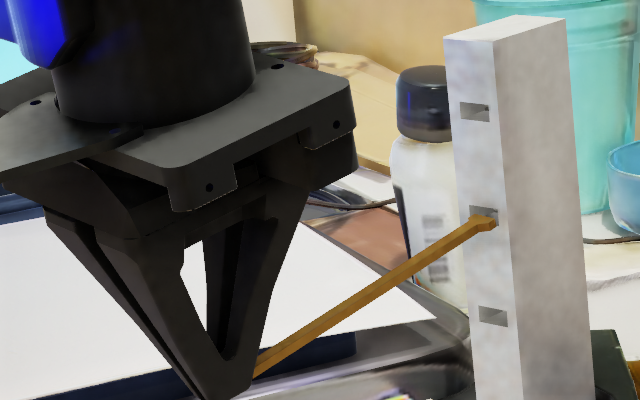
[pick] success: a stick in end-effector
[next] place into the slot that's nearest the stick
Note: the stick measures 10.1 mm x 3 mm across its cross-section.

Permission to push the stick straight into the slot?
Not yet. Tilt the stick's tail end 10 deg toward the top of the picture and 10 deg nearer to the camera, pivoting on its leading end. Shift the stick 1.6 mm toward the top of the picture and 3.1 mm further from the camera. Then push it straight in.
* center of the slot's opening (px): (483, 215)
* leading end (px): (485, 219)
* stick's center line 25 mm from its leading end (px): (431, 254)
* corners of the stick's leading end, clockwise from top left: (474, 213), (495, 218), (497, 226), (476, 221)
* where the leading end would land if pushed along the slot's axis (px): (491, 217)
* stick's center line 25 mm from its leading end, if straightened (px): (434, 240)
